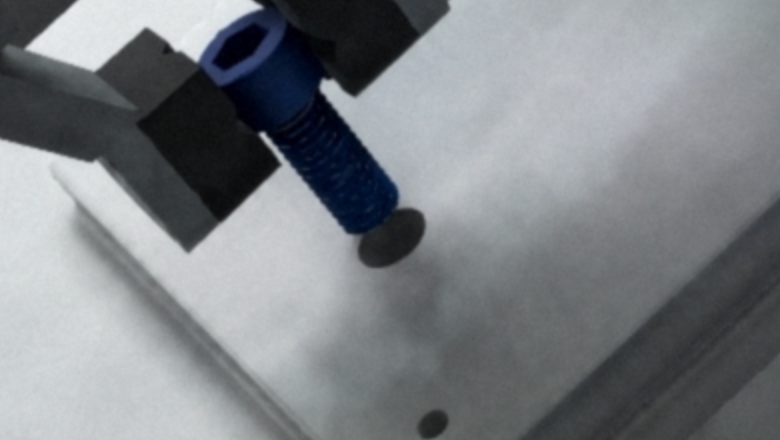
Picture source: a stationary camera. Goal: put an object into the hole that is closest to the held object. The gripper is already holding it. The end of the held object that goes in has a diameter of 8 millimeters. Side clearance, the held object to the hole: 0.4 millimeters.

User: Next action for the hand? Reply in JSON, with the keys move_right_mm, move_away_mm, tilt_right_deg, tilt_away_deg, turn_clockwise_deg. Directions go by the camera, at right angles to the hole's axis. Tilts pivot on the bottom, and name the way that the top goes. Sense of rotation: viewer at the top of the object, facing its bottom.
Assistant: {"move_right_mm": -0.2, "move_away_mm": -3.4, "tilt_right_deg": 1, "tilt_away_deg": -3, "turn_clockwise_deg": 0}
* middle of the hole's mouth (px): (391, 237)
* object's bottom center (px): (372, 211)
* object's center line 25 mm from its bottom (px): (255, 66)
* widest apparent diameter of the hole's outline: 76 px
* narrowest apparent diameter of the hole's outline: 45 px
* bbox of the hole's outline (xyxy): [358, 208, 424, 266]
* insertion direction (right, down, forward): [0.56, 0.63, 0.54]
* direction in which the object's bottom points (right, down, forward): [0.58, 0.65, 0.49]
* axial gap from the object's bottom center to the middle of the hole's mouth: 2.2 mm
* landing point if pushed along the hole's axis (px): (381, 223)
